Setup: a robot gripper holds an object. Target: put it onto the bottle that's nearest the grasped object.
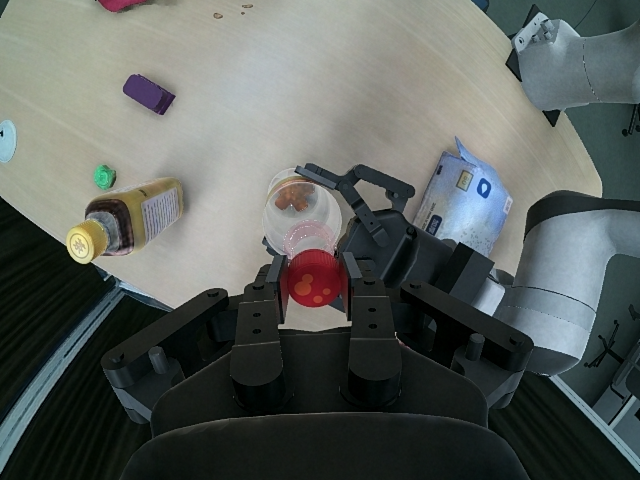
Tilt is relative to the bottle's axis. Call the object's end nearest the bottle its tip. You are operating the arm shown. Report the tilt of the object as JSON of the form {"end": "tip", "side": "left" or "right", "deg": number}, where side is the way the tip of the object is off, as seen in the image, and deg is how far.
{"end": "tip", "side": "right", "deg": 7}
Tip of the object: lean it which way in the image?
Left
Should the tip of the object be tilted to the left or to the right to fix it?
The tip should be tilted to the left.
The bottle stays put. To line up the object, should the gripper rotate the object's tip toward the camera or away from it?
Rotate the tip 3° away from the camera.
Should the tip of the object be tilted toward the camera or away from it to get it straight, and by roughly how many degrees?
Away from the camera, 3°
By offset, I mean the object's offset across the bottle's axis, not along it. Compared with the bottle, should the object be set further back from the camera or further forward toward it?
Further forward
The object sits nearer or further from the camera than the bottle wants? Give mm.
Further, 9.0 mm.
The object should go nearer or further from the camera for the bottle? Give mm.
Nearer, 9.0 mm.
